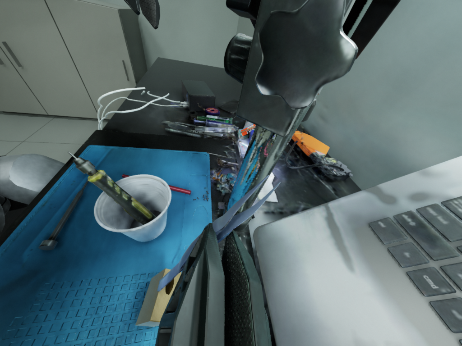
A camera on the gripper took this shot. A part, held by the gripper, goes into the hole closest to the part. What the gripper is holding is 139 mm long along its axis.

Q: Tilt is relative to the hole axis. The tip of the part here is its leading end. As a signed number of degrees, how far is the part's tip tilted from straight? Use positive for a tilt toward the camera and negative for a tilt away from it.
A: +2°
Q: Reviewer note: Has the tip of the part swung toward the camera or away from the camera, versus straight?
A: The tip has swung 2° toward the camera.
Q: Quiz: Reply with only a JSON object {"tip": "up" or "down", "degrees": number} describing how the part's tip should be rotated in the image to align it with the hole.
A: {"tip": "up", "degrees": 5}
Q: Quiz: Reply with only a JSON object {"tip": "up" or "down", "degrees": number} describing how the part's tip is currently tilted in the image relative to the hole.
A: {"tip": "down", "degrees": 5}
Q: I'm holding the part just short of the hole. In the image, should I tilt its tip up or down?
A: Up
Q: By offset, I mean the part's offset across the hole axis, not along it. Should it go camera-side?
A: No.
